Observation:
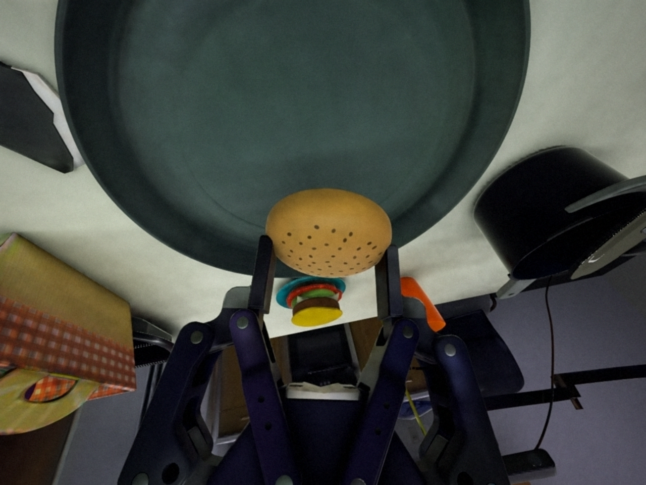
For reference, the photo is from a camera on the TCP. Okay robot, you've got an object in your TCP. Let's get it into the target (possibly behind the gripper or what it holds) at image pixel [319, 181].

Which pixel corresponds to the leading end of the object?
(328, 230)
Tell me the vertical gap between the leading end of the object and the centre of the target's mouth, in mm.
41.6 mm
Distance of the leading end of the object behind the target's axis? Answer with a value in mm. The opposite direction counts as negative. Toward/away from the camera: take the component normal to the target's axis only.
0.8
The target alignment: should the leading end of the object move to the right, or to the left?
Right
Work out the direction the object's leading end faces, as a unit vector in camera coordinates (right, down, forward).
[0.08, -0.83, 0.56]
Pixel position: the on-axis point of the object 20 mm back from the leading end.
(326, 261)
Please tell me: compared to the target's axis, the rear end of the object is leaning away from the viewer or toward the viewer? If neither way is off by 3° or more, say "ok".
ok
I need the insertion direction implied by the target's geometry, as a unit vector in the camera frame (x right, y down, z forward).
[-0.18, -0.79, 0.59]
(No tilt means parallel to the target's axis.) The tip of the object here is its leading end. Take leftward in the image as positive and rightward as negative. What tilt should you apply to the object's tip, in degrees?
15°
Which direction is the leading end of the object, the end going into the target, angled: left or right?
right
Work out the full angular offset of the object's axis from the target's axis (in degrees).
15°
